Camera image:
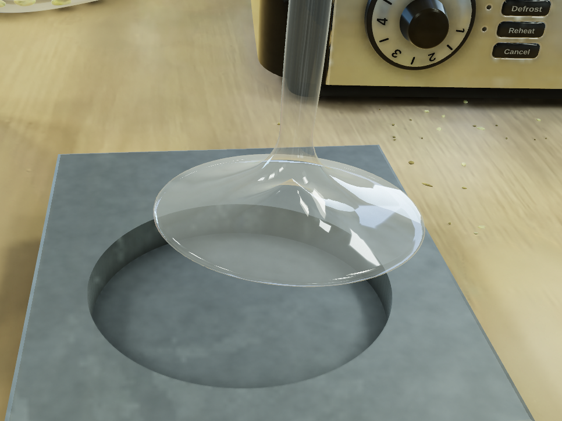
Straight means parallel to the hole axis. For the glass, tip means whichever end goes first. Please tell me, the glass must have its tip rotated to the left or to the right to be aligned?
To the right.
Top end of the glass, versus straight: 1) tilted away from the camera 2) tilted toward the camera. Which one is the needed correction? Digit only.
2
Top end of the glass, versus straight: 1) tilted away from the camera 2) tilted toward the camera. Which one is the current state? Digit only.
1
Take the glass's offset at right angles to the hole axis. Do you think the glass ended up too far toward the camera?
No
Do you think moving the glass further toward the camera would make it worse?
No
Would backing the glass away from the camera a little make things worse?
Yes
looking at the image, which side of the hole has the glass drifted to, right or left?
right
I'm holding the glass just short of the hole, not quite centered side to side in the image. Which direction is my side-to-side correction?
Leftward.
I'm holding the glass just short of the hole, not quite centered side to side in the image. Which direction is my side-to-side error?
Rightward.
